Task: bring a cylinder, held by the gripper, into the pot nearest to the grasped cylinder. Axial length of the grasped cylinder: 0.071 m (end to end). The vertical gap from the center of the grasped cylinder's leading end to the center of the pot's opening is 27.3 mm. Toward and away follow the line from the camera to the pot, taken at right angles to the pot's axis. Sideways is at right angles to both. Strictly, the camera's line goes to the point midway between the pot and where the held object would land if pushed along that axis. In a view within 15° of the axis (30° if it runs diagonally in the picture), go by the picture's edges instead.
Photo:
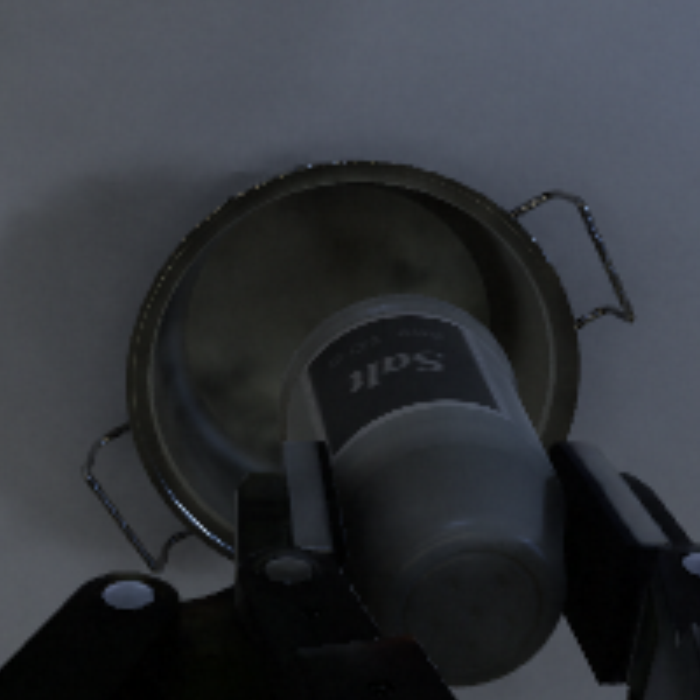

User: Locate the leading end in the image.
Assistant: (396, 407)
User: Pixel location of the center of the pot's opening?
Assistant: (357, 391)
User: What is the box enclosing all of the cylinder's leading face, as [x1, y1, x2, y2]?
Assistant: [276, 292, 512, 514]
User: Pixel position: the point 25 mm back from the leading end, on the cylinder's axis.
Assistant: (417, 464)
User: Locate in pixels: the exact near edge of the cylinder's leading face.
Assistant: (358, 299)
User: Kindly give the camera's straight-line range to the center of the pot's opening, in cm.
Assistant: 23.7 cm
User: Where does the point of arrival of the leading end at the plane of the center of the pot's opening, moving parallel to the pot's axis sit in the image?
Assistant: (377, 359)
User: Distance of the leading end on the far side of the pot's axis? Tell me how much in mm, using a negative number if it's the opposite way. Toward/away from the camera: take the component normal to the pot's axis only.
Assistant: -5.5
